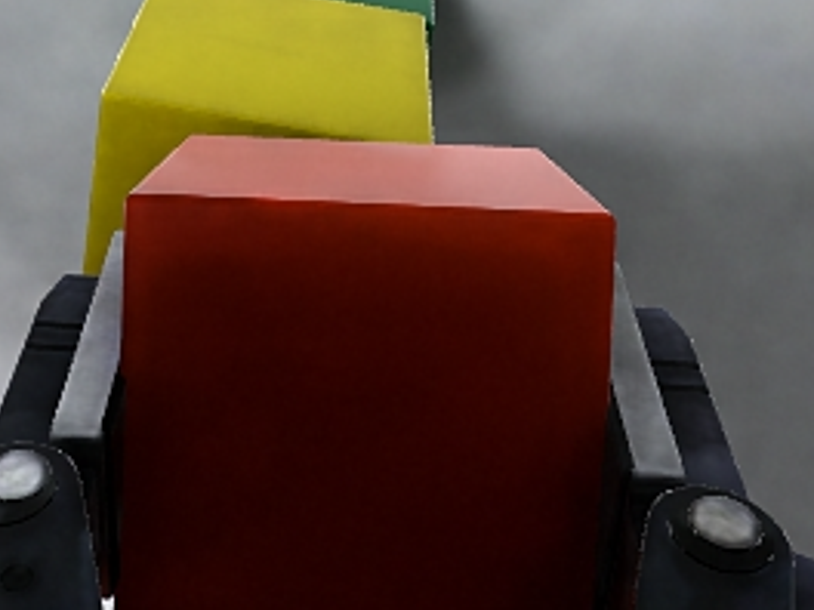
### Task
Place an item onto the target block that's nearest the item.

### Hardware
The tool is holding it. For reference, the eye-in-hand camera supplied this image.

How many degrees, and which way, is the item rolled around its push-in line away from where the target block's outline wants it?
8° counterclockwise.

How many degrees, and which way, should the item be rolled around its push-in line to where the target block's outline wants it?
8° clockwise.

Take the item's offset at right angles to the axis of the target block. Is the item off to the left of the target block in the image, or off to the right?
It's off to the right.

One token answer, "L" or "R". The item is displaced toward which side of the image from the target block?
R

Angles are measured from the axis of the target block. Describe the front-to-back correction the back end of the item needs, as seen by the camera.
Leaning away from the camera

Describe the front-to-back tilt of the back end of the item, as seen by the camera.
Leaning toward the camera

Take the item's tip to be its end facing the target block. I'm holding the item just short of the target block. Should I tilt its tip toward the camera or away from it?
Toward the camera.

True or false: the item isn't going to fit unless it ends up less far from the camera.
False
